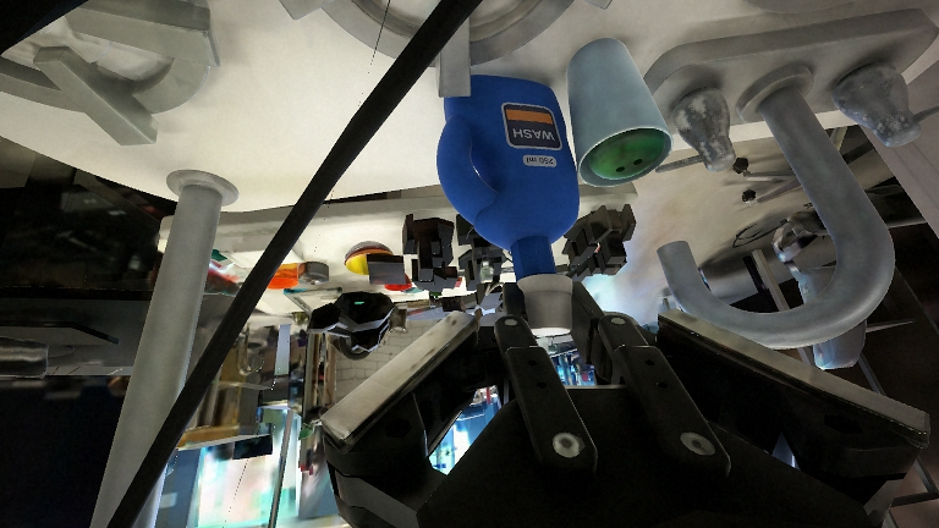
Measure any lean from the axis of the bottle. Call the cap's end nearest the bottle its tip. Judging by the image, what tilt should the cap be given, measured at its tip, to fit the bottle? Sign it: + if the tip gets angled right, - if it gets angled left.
-7°
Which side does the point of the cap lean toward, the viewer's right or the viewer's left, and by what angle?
The viewer's right, 7°
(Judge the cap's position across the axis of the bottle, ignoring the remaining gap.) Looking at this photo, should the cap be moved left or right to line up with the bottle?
It should be moved left.
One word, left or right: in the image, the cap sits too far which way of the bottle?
right
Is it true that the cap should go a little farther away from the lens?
Yes
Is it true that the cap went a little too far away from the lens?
No
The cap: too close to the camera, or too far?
Too close
